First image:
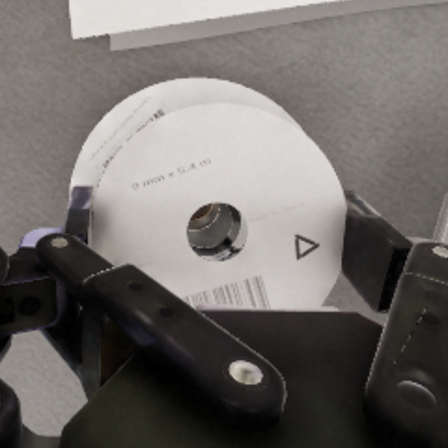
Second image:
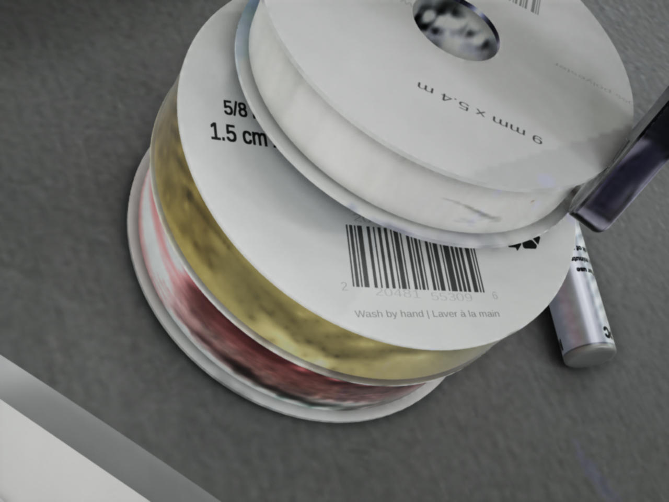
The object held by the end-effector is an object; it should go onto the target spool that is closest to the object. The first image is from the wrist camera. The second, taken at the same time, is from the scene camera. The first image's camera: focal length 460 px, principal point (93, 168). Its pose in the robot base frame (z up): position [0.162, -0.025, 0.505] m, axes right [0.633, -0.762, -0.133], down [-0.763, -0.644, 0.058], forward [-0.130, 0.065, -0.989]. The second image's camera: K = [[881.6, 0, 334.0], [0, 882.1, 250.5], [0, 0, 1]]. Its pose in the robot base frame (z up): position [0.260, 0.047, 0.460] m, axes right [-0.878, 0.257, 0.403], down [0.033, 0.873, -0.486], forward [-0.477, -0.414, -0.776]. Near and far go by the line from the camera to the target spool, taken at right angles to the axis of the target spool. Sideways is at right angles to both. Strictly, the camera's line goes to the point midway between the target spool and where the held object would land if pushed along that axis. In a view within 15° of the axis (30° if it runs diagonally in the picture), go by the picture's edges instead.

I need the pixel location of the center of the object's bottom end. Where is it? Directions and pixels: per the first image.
(204, 221)
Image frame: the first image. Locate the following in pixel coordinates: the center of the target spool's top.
(193, 205)
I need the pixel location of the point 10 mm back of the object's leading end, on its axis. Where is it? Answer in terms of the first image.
(210, 227)
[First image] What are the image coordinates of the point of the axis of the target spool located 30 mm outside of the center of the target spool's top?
(200, 218)
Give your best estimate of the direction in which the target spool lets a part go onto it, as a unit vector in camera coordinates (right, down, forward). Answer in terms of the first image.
[0.13, -0.06, 0.99]
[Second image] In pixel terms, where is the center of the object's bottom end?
(417, 92)
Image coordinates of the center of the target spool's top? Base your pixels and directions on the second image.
(393, 144)
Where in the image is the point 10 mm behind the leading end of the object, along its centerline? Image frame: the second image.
(438, 59)
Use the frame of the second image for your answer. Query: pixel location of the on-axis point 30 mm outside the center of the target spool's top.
(462, 57)
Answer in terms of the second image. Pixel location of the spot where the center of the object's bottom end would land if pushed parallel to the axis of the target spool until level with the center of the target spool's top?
(391, 126)
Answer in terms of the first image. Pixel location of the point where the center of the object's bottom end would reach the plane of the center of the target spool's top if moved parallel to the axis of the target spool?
(201, 215)
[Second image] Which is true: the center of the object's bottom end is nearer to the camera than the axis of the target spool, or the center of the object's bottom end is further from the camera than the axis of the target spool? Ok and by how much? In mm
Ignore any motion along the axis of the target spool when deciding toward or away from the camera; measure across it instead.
4 mm further
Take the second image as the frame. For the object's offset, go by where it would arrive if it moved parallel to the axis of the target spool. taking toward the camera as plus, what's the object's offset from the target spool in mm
-4 mm
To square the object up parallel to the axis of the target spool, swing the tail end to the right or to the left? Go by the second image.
Right
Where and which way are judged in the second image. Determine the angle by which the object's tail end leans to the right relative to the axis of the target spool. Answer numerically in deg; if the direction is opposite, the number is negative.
-5.1
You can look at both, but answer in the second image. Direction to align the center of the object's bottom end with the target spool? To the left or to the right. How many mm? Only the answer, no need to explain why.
3 mm right
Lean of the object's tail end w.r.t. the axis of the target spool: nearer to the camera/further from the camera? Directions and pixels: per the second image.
Further
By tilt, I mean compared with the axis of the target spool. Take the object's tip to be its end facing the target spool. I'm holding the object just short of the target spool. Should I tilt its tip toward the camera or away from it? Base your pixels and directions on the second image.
Away from the camera.
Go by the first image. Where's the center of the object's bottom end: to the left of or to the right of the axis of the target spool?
Right
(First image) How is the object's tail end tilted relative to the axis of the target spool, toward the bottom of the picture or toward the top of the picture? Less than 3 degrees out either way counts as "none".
none
